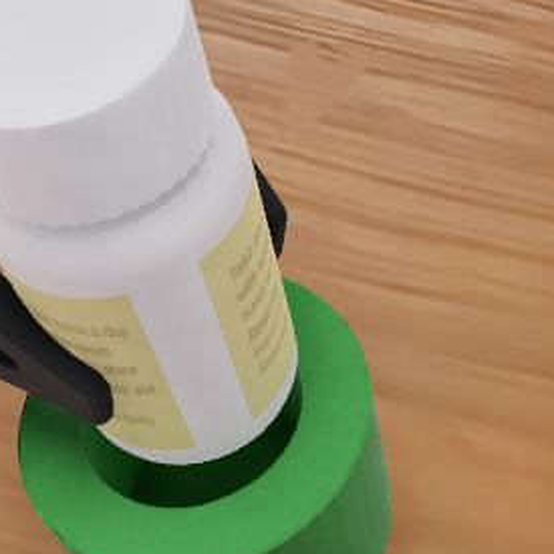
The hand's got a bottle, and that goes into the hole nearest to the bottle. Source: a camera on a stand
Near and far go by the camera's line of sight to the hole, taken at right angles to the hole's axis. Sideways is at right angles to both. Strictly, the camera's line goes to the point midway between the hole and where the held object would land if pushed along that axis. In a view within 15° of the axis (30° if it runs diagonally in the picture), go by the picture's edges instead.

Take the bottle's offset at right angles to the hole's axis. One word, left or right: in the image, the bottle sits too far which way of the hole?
right
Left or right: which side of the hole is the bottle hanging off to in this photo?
right
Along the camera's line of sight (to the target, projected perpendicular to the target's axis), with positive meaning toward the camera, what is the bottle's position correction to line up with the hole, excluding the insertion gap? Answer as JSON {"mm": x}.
{"mm": 4.0}
